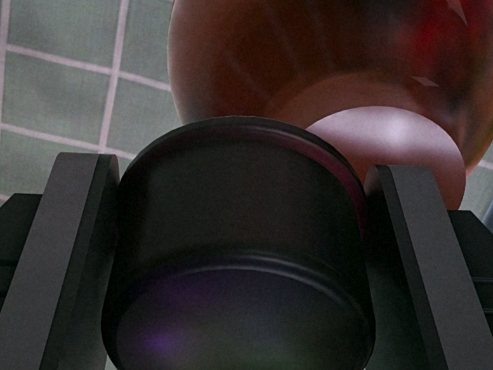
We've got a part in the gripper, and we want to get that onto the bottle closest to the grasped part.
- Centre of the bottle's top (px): (367, 190)
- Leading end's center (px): (240, 216)
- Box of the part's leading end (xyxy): [116, 114, 366, 297]
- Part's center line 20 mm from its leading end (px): (237, 343)
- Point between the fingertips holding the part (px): (239, 243)
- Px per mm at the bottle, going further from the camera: 6.0
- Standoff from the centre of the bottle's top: 3 mm
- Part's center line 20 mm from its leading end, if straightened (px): (237, 330)
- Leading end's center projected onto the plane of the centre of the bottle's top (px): (240, 201)
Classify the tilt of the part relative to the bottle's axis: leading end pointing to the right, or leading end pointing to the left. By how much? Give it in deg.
Right, 1°
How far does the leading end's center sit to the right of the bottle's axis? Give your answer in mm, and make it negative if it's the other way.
-17
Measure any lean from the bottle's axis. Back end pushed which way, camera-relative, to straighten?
Toward the camera.
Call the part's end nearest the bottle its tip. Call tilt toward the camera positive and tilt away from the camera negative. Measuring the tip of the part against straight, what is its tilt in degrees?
+6°
